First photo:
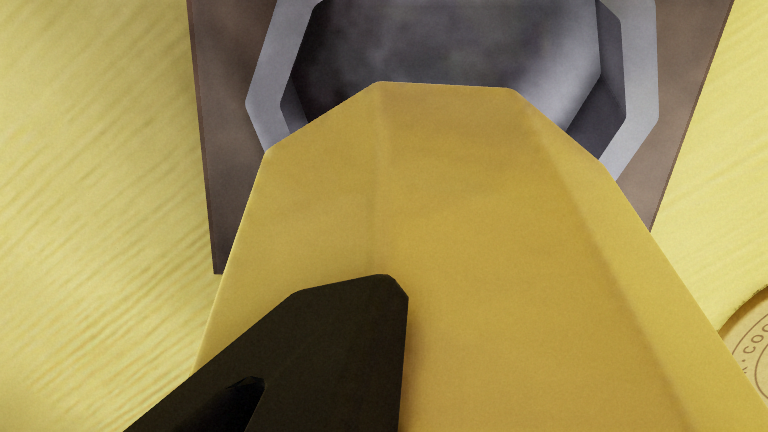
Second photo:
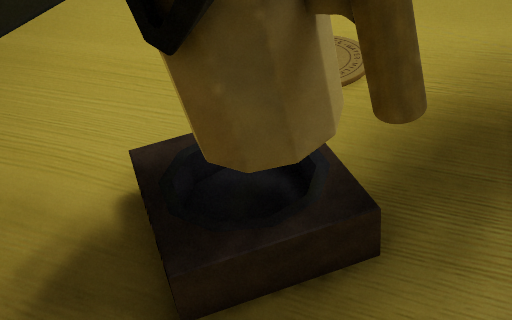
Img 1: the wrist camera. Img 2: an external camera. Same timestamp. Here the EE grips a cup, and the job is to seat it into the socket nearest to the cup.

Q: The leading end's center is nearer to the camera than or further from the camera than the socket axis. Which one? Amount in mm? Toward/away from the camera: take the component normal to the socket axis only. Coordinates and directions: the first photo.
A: Further, 13 mm
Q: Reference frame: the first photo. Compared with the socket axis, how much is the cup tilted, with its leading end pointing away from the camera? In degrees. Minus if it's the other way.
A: 9
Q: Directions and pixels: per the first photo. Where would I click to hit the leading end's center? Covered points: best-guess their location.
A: (425, 257)
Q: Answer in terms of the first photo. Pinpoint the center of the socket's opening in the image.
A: (455, 111)
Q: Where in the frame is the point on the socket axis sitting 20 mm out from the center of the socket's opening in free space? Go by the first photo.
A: (466, 158)
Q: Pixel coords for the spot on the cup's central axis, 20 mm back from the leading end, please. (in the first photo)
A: (432, 313)
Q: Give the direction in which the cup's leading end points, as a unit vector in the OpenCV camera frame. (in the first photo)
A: [-0.02, -0.49, 0.87]
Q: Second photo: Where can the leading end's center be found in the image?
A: (268, 122)
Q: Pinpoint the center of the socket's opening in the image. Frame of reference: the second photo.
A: (243, 173)
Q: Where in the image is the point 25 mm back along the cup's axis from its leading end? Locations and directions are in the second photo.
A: (257, 83)
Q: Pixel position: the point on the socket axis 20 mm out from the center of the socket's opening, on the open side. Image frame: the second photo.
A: (239, 144)
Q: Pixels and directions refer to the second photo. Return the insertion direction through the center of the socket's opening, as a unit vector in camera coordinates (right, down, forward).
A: [0.11, 0.81, 0.58]
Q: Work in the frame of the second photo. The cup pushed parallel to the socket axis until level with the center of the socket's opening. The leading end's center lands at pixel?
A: (274, 173)
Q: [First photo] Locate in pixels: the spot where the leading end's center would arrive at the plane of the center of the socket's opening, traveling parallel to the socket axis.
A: (414, 165)
